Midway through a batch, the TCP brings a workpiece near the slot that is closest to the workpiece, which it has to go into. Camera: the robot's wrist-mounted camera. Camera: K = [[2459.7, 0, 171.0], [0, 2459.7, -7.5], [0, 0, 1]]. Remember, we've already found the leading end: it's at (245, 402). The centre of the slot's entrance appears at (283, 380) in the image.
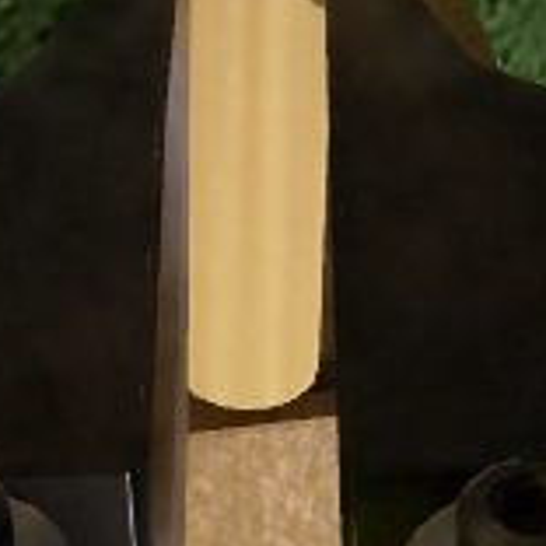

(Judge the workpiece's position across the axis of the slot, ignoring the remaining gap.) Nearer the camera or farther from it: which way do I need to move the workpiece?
Farther from it.
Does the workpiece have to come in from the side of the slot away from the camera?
No
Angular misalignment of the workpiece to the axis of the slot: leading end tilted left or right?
left
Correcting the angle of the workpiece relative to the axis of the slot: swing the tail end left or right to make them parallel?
left
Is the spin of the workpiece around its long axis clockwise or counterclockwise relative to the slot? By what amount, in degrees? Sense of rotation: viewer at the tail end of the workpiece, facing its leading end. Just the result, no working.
clockwise, 9°
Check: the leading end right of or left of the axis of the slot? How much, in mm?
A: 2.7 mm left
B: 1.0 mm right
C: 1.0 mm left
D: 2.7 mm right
A
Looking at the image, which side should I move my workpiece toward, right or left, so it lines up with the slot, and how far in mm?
Right, 2.7 mm
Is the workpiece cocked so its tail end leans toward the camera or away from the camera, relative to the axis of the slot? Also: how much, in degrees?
toward, 2°
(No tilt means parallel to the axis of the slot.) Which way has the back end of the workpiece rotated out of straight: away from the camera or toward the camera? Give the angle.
Toward the camera, 2°
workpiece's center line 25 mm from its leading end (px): (251, 86)
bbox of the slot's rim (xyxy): [200, 356, 367, 405]
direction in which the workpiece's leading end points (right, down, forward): [0.00, 0.87, 0.49]
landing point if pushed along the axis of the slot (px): (247, 425)
